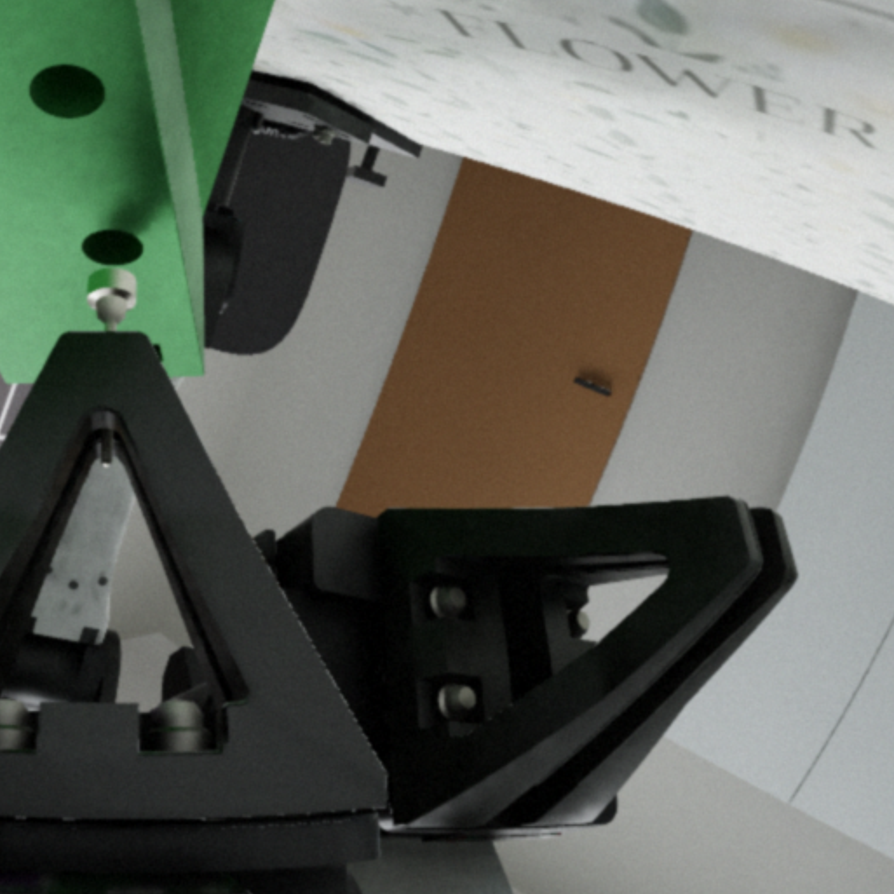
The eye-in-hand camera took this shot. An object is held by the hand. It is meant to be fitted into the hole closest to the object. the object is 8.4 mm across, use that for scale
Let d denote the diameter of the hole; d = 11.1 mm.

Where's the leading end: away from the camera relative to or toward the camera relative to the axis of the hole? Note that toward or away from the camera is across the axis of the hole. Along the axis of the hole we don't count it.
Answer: Toward
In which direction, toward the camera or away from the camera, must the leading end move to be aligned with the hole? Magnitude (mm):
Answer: Away, 1.6 mm
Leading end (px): (112, 281)
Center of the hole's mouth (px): (112, 248)
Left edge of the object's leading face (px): (88, 280)
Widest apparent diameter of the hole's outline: 62 px
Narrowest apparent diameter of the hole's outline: 36 px
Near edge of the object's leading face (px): (113, 267)
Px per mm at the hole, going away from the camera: 3.2
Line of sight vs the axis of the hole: 55°
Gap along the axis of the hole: 8.2 mm
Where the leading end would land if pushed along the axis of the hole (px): (114, 243)
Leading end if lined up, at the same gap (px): (110, 286)
